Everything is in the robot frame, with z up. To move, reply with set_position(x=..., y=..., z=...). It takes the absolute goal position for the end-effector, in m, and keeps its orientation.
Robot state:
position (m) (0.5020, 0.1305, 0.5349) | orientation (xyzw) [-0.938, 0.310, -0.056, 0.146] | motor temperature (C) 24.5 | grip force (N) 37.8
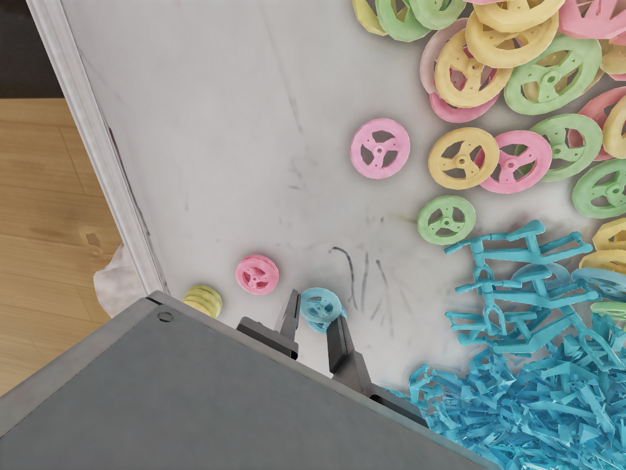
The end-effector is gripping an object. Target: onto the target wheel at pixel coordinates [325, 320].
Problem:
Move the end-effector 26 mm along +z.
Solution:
set_position(x=0.5020, y=0.1305, z=0.5609)
